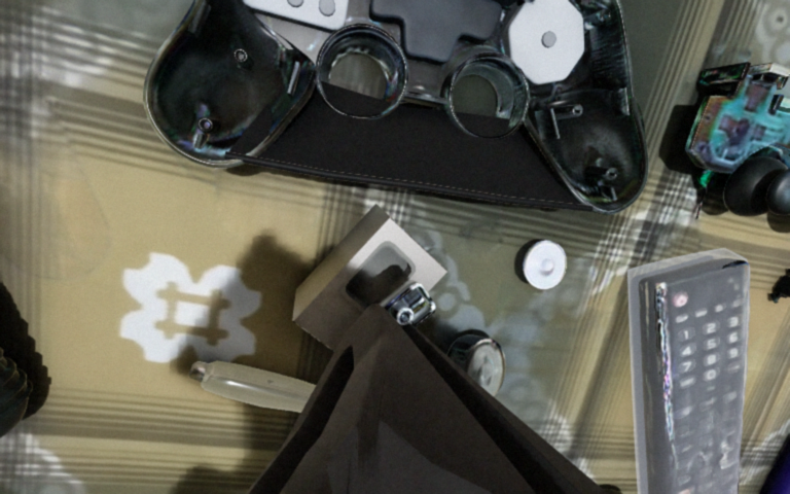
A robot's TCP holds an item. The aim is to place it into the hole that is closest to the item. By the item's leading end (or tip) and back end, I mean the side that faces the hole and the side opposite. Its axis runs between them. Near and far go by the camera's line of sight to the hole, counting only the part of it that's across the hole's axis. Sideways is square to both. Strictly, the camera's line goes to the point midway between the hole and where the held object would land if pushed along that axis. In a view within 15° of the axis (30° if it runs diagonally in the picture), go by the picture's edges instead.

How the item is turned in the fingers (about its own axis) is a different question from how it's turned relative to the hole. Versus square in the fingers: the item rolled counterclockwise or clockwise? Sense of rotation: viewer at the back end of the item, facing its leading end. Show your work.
Across its leading end, its midline runs from (369, 332) to (421, 290)
Square in the fingers, that would run from (377, 339) to (413, 282)
So it's rolled about 20° clockwise
So: Clockwise

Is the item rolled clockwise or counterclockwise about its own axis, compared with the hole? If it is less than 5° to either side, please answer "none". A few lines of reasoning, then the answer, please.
Across its leading end, its midline runs from (369, 332) to (421, 290)
Matched to the hole, that would run from (373, 337) to (416, 285)
So it's rolled about 13° clockwise
So: Clockwise

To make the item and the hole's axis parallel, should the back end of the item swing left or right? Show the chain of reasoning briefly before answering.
Leading end at (395, 311)
10 mm back along its center line: (407, 322)
If it were straight, that would be at (403, 326)
The difference has a component of 5.7 px right
At about 3.85 px/mm, that's 5.7 / 3.85 = 1.5 mm
Its back end leans asin(1.5 / 10) = 9° that way, so its leading end points left
So: Left

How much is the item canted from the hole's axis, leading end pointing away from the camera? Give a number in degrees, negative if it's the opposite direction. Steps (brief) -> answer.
If it were straight, the item would be seen about 27° from end-on
It's seen about 25° from end-on
Its back end leans 27 - 25 = 2° towards the camera, so its leading end points away from the camera
So: 2

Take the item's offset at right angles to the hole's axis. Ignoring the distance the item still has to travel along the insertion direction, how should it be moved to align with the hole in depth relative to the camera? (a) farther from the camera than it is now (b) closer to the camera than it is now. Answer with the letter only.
b

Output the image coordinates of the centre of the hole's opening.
(379, 279)

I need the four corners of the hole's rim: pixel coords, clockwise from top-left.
(385, 242), (416, 269), (372, 315), (341, 290)

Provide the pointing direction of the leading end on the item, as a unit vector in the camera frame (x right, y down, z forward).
[-0.31, -0.14, 0.94]

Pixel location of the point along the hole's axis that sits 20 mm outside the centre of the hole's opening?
(390, 302)

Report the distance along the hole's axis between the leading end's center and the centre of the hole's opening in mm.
22.9 mm

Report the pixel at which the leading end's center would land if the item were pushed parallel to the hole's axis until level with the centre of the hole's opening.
(382, 283)
